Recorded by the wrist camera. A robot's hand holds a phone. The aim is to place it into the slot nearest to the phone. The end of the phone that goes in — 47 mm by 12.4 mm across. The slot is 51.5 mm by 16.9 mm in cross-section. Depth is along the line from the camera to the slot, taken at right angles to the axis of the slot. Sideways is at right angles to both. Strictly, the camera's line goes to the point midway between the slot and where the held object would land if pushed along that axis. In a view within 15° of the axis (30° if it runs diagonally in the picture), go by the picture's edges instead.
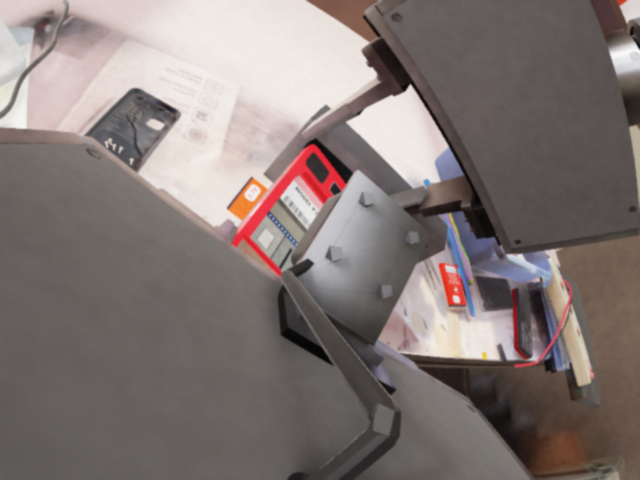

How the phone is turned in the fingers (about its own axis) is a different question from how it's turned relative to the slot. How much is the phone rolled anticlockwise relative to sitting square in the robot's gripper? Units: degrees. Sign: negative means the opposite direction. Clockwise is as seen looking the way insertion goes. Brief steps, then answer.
Across its leading end, its midline runs from (308, 147) to (344, 193)
Square in the fingers, that would run from (304, 150) to (349, 190)
So it's rolled about 13° clockwise
Answer: -13
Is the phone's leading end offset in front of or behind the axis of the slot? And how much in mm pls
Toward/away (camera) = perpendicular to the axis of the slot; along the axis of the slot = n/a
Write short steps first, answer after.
Leading end at (326, 170), slot at (333, 167)
Gap along the axis ≈ 2.0 mm
Pushed straight in, it lands at (327, 169)
Its miss has a component of 4.8 px away from the viewer
Scale that way ≈ 1.1 px/mm
Offset = 4.8 / 1.1 = 4.4 mm
Answer: 4.4 mm behind
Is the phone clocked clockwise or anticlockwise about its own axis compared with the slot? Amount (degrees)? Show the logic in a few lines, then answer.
Across its leading end, its midline runs from (308, 147) to (344, 193)
Matched to the slot, that would run from (304, 150) to (348, 190)
So it's rolled about 12° clockwise
Answer: 12 degrees clockwise
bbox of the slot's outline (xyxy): [300, 136, 366, 196]
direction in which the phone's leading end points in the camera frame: [0.36, -0.66, 0.66]
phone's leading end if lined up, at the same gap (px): (332, 168)
